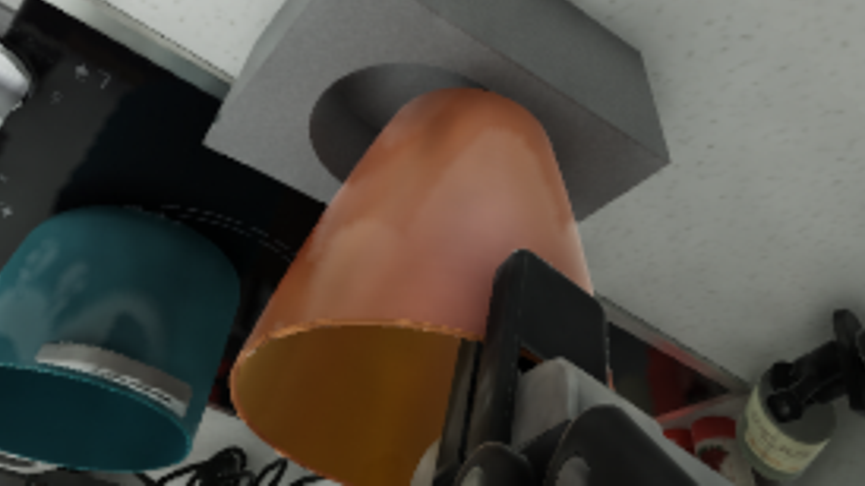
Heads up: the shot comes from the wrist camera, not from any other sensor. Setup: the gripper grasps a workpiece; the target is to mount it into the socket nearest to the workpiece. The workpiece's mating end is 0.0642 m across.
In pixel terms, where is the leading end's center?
[468, 148]
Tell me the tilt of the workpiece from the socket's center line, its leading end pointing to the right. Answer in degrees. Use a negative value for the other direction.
5
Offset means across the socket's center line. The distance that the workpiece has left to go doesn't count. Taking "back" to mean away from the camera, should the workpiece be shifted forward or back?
back
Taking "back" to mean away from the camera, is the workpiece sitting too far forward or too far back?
too far forward
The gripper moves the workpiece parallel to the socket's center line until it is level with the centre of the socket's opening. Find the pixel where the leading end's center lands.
[469, 142]
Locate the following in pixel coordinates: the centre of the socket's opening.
[413, 143]
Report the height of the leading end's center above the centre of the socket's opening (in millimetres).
2 mm
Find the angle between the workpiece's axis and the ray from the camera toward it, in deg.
46°
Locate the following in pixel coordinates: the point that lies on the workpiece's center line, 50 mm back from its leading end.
[442, 299]
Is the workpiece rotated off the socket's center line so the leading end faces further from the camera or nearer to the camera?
Further
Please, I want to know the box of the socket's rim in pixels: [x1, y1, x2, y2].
[308, 62, 519, 209]
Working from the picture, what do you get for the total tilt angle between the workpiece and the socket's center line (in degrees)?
5°
